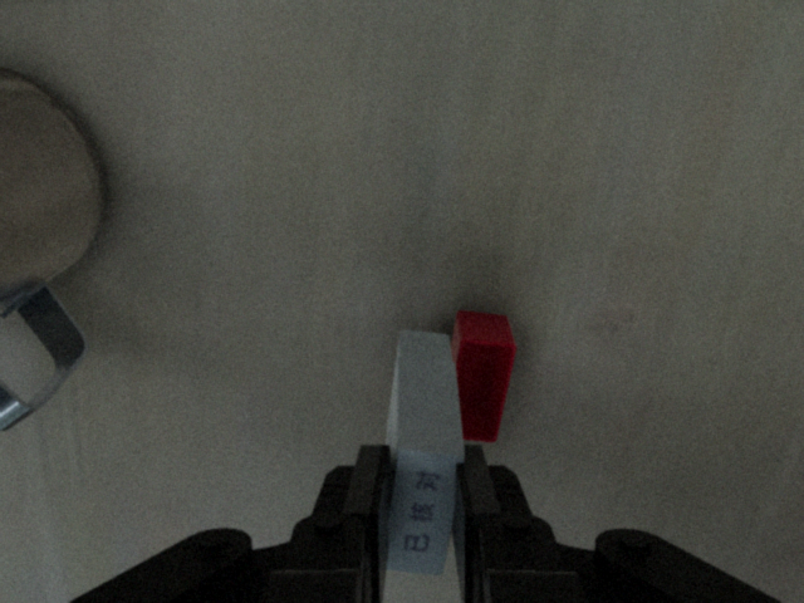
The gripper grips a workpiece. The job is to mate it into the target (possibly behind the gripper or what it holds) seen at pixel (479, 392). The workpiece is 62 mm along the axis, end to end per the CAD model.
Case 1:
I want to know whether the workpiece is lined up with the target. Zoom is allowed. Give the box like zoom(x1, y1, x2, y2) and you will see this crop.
zoom(270, 230, 590, 550)
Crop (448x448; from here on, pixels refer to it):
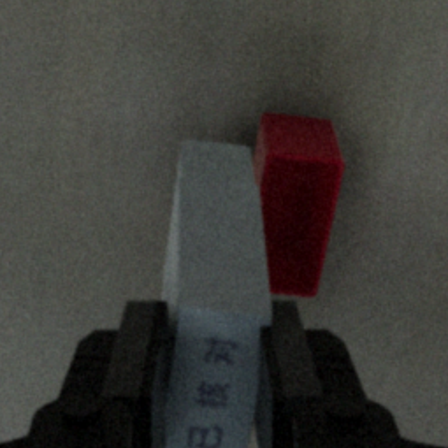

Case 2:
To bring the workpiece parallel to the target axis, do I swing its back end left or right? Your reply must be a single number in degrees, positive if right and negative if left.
-1

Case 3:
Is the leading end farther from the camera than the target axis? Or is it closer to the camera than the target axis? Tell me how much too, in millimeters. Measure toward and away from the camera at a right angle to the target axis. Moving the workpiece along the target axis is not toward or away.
Closer, 7.6 mm

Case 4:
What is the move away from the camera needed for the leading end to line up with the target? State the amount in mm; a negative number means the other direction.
+7.6

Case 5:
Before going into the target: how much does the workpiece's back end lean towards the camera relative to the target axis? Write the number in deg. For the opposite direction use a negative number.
+2

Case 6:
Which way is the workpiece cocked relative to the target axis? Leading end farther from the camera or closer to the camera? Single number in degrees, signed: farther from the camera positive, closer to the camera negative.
+2

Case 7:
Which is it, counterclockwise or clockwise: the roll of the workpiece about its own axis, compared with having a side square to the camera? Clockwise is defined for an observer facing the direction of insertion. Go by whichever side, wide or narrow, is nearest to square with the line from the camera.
Clockwise

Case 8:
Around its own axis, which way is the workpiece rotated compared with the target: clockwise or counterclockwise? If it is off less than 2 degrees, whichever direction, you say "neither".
neither

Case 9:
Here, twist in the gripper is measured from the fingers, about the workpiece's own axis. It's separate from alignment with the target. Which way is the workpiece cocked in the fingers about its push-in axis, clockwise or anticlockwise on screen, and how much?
clockwise, 8°

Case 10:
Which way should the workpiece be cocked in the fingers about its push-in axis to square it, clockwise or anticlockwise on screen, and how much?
anticlockwise, 8°
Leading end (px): (205, 212)
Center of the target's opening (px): (292, 227)
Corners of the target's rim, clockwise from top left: (270, 155), (341, 164), (312, 295), (246, 287)
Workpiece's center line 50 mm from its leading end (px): (209, 352)
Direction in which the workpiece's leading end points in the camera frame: [0.01, -0.37, 0.93]
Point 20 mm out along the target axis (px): (300, 279)
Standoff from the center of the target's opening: 3.0 mm
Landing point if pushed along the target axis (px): (205, 205)
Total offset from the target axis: 20.5 mm
